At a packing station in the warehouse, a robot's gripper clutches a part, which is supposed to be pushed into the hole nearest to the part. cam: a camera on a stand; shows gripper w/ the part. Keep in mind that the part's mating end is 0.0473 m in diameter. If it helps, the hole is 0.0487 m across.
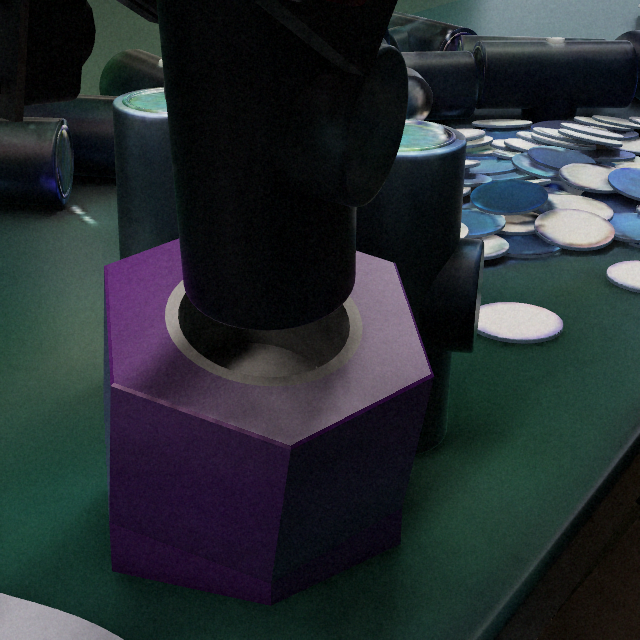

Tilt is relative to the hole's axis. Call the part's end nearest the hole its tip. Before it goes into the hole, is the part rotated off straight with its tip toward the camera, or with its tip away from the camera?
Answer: It's rotated with its tip toward the camera.
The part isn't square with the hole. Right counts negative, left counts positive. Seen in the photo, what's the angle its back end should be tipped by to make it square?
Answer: -7°
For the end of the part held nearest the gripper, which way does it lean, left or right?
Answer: left
